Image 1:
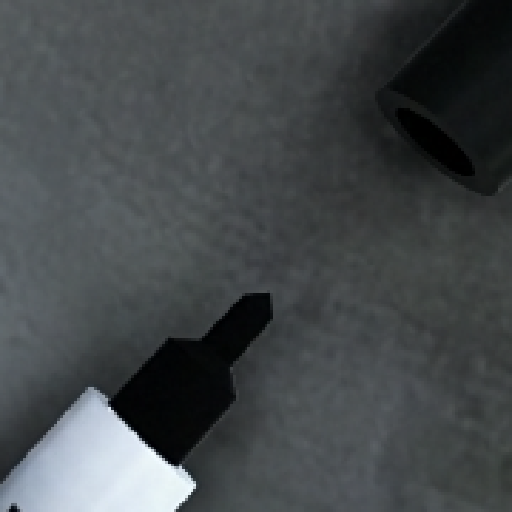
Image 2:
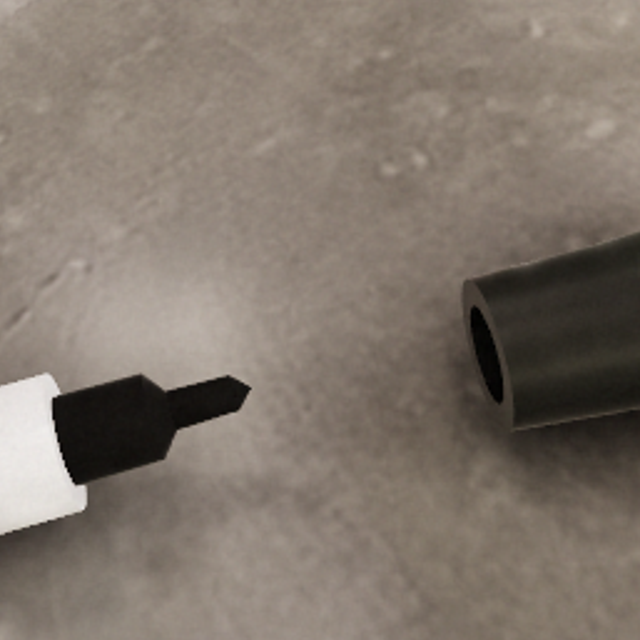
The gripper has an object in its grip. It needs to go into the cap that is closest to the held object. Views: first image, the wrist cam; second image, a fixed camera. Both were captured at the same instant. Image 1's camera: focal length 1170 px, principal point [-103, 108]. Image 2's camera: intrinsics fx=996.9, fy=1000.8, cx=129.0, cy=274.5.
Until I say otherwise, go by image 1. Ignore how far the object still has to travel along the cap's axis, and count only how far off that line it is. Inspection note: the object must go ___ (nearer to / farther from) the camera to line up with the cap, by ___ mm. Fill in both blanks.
Farther from, 2.3 mm

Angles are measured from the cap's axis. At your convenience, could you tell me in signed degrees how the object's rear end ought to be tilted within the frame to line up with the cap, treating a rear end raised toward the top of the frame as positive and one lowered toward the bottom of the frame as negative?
+4°

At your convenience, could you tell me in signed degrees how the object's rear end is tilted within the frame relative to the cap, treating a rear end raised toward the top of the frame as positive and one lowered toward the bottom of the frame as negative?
-4°

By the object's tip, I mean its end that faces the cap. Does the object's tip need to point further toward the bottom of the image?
Yes
